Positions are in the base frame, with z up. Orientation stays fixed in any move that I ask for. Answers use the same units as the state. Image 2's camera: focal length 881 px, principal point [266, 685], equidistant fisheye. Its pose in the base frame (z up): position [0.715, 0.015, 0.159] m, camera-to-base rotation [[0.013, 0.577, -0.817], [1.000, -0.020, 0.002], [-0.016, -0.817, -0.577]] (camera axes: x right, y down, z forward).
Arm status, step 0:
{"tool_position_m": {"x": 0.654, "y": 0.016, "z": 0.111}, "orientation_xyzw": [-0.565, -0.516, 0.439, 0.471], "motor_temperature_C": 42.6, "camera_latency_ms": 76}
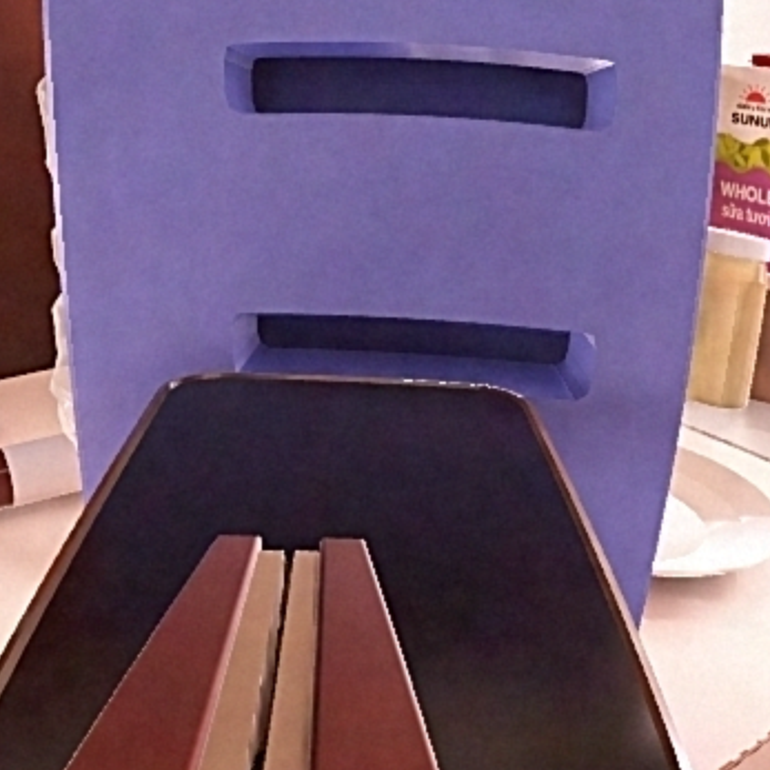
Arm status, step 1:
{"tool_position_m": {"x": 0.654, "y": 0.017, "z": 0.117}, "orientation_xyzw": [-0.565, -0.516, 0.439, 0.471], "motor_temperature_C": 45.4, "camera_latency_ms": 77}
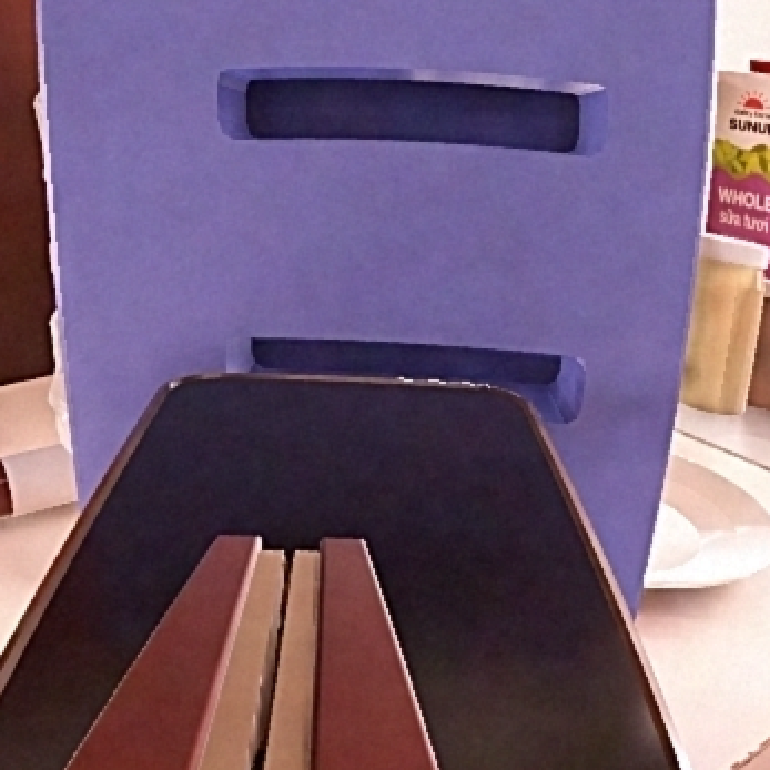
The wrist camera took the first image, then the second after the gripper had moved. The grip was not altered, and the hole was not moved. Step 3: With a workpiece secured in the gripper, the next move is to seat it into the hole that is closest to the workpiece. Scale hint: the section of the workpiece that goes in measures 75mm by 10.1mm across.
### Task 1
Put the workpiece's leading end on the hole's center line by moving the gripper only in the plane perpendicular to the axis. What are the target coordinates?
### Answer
{"x": 0.656, "y": 0.029, "z": 0.117}

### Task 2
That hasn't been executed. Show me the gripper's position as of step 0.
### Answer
{"x": 0.654, "y": 0.016, "z": 0.111}

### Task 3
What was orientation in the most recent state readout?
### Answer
[-0.565, -0.516, 0.439, 0.471]
